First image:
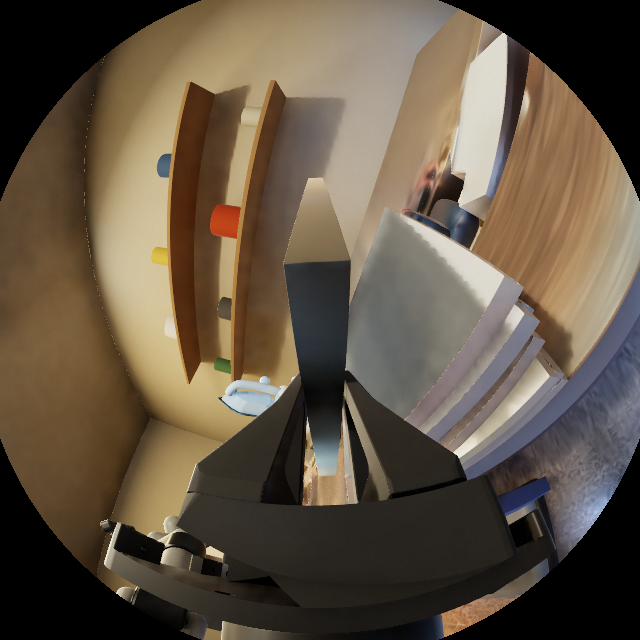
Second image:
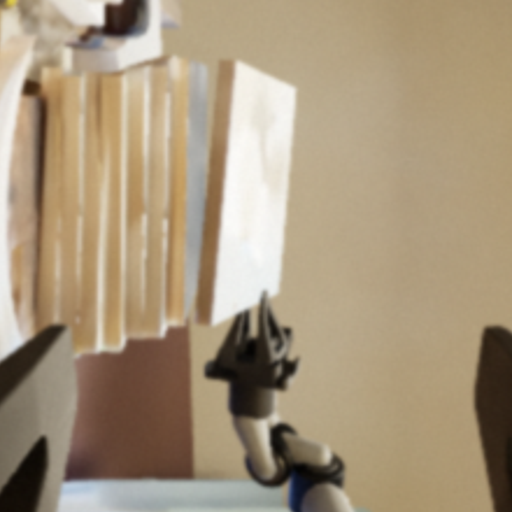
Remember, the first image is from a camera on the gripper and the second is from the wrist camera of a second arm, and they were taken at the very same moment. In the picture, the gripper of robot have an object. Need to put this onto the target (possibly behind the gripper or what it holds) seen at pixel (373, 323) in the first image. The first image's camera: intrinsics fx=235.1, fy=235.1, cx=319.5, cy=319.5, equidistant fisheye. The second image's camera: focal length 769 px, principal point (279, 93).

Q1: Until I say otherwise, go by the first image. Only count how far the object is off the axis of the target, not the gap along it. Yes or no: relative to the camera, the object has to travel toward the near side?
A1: No

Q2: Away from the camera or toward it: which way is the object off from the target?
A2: toward

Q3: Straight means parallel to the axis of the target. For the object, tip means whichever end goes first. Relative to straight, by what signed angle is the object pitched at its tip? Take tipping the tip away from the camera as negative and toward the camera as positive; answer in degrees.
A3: +7°

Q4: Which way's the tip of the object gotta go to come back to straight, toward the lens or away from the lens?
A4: Away

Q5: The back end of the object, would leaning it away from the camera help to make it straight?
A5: No

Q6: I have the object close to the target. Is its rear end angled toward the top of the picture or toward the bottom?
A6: Bottom
